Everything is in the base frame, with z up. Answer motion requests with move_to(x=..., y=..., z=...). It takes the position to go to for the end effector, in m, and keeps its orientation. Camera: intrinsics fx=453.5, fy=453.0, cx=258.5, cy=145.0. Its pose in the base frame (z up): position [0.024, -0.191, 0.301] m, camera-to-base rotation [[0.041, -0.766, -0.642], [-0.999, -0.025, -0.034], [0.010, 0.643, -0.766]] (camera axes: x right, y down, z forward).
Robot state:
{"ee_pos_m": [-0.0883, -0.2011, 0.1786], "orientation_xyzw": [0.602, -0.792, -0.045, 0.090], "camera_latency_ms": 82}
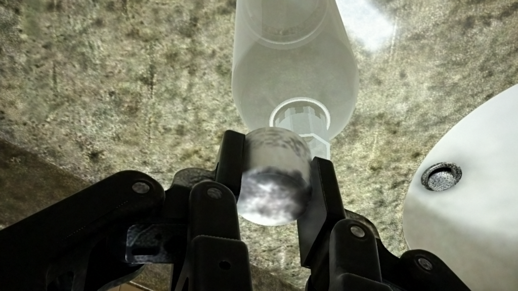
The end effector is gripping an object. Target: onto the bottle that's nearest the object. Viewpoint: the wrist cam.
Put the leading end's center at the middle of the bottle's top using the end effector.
move_to(x=-0.1004, y=-0.2153, z=0.1622)

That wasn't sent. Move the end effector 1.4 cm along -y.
move_to(x=-0.0883, y=-0.2151, z=0.1786)
